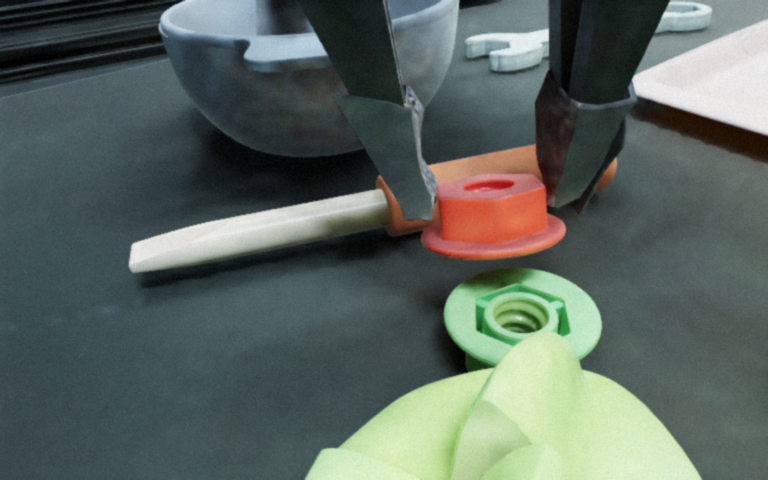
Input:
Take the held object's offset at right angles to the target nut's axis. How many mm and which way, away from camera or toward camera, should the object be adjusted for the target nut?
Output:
18 mm toward the camera.
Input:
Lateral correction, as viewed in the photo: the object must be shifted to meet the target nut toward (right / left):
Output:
Right
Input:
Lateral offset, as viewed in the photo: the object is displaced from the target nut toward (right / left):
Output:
Left
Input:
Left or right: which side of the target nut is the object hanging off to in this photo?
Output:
left
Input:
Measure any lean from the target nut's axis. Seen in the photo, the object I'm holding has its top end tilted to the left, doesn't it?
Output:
Yes
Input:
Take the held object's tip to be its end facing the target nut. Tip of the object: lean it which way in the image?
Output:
Left
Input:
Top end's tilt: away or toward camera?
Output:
away
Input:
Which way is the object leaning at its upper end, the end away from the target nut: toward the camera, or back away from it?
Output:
Back away from it
